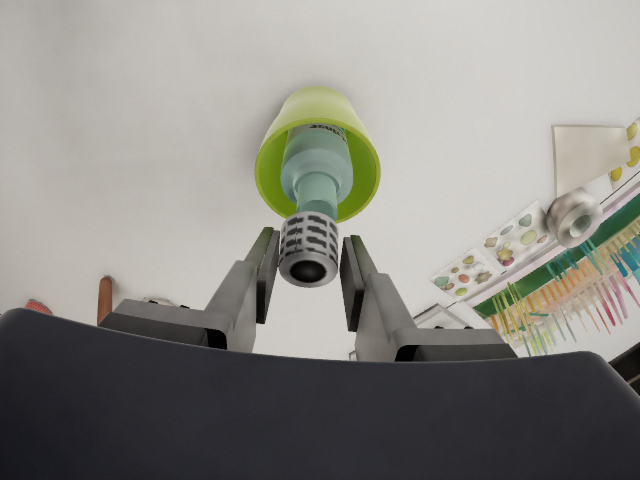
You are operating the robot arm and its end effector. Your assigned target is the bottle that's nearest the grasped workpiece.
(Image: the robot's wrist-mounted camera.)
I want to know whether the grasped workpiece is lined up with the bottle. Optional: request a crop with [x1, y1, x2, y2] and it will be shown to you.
[250, 160, 370, 280]
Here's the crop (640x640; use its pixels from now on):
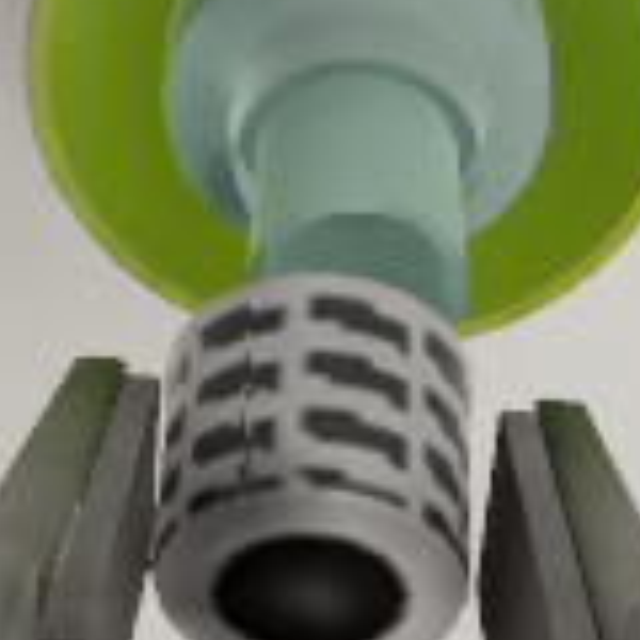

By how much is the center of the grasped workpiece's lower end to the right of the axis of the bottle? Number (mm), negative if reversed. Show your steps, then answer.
Leading end at (319, 389), bottle at (357, 290)
Gap along the axis ≈ 8.2 mm
Pushed straight on, it lands at (321, 330)
Its miss has a component of 35.3 px to the left
Scale that way ≈ 11.02 px/mm
Offset = 35.3 / 11.02 = 3.2 mm
Answer: -3.2

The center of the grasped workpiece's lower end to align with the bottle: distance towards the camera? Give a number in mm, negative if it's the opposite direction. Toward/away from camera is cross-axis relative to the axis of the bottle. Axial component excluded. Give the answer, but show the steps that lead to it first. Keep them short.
Leading end at (319, 389), bottle at (357, 290)
Gap along the axis ≈ 8.2 mm
Pushed straight on, it lands at (321, 330)
Its miss has a component of 41.1 px further from the camera
Scale that way ≈ 8.65 px/mm
Offset = 41.1 / 8.65 = 4.8 mm
Answer: +4.8

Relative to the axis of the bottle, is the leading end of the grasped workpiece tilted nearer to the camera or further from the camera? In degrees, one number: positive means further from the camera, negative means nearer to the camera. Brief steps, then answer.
If it were straight, the grasped workpiece would be seen about 41° from end-on
It's seen about 45° from end-on
Its tail end leans 45 - 41 = 4° further from the camera, so its leading end points nearer to the camera
Answer: -4
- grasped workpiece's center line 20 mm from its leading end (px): (310, 566)
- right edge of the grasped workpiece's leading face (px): (474, 394)
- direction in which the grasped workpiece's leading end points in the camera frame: [0.02, -0.72, 0.69]
